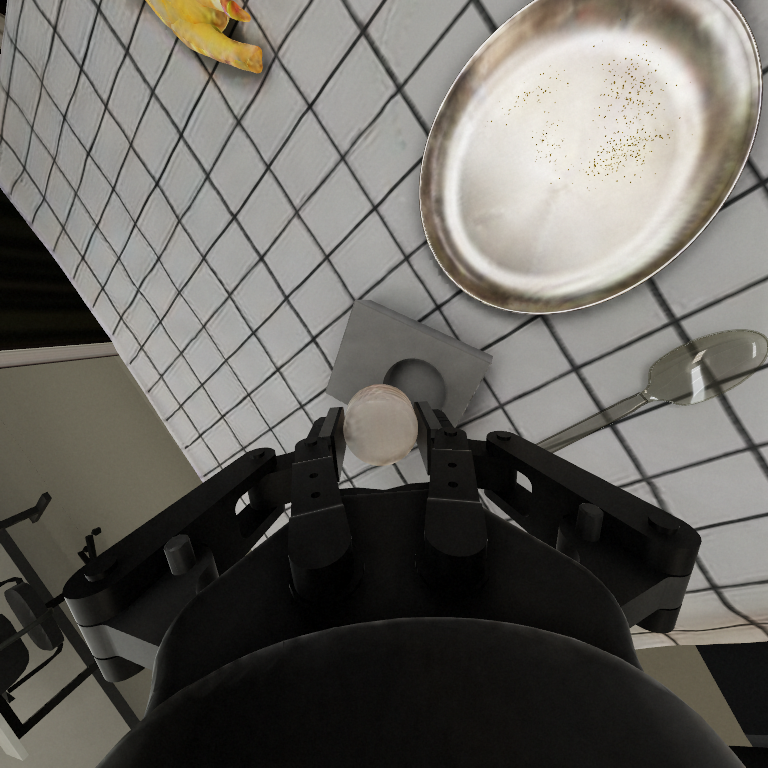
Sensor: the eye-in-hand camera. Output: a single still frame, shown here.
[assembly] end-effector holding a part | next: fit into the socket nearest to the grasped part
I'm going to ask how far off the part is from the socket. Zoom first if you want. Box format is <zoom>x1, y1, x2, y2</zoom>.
<zoom>320, 320, 500, 500</zoom>
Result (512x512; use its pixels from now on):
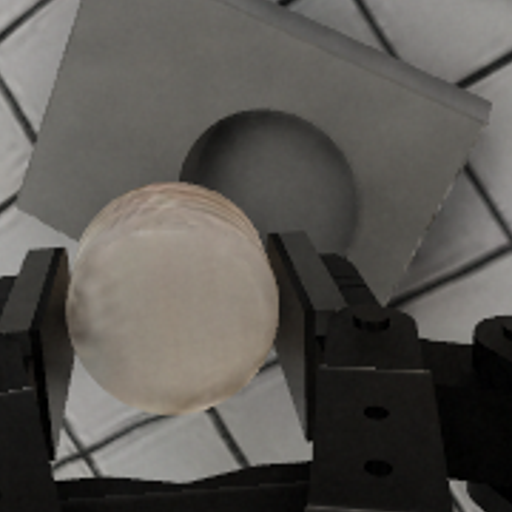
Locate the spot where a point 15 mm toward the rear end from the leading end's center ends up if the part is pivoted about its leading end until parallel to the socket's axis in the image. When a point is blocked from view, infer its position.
(138, 307)
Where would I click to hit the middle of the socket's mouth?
(265, 204)
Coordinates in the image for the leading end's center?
(170, 277)
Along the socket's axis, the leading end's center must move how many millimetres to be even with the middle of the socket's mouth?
31.0 mm
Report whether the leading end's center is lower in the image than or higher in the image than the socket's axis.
Lower
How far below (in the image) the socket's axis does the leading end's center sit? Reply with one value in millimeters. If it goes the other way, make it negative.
+6.9
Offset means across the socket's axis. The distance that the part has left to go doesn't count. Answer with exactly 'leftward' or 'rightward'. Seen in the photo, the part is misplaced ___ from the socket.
leftward
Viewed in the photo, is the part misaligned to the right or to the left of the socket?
Left
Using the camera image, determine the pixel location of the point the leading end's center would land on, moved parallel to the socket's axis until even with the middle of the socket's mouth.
(222, 228)
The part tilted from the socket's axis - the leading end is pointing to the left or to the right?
Left
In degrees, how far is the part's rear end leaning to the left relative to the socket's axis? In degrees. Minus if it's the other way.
-24
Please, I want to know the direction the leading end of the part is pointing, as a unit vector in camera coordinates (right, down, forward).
[-0.04, -0.29, 0.96]
